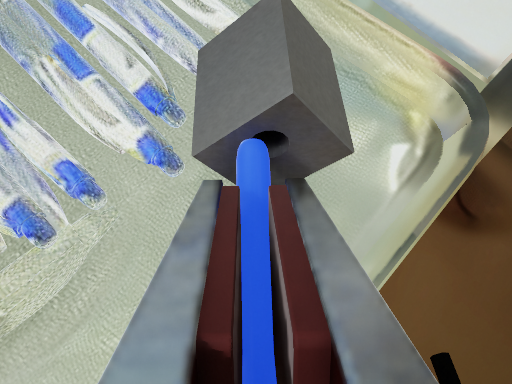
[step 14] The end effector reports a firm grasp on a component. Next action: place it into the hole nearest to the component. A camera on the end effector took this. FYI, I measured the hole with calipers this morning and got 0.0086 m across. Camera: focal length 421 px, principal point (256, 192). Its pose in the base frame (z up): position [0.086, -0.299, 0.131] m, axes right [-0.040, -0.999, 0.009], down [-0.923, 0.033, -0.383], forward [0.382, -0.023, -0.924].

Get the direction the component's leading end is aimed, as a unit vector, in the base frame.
[1.00, -0.01, -0.01]
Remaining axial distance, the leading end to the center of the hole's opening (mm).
2.3 mm
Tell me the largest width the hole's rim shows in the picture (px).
41 px
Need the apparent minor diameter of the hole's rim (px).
27 px
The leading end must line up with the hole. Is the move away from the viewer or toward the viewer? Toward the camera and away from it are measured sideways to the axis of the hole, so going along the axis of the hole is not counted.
away
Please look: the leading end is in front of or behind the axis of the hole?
in front
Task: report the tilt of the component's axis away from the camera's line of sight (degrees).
60°
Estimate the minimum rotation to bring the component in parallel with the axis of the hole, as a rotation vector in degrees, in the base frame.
[0, 12, 1]
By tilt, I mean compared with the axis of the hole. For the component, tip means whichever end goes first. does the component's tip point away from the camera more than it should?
no
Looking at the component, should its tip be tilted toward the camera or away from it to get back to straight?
away
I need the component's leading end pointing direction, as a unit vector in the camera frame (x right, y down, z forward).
[-0.03, -0.92, 0.40]
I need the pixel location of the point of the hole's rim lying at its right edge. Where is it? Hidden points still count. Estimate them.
(289, 143)
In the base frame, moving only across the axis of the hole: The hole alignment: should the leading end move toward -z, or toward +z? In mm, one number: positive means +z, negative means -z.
-3.3
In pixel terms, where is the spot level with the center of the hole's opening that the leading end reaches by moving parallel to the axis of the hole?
(252, 133)
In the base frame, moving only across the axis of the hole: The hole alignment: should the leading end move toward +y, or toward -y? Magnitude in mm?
-y, 3.5 mm
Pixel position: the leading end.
(252, 142)
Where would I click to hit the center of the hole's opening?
(269, 144)
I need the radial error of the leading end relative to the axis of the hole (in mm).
4.9 mm
